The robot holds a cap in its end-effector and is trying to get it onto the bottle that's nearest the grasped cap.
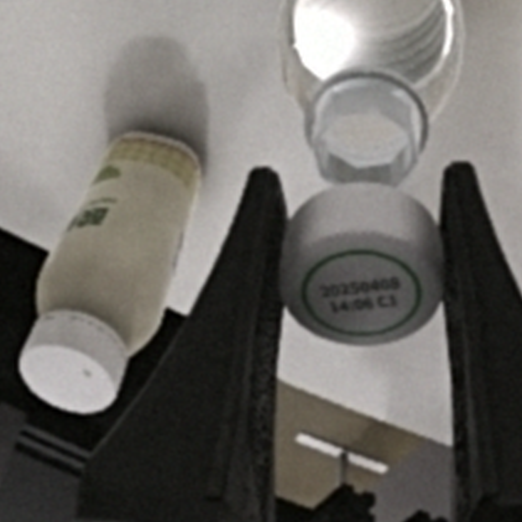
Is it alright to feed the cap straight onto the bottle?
No. Swing the cap's back end 3° toward the camera, pivoting on its leading end. Then push it straight on.
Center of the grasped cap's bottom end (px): [362, 244]
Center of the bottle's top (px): [365, 154]
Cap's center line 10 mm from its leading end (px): [361, 279]
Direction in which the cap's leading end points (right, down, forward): [0.03, -0.60, 0.80]
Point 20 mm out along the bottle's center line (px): [363, 203]
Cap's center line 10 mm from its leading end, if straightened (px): [361, 277]
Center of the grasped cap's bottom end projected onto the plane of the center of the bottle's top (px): [365, 155]
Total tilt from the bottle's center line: 3°
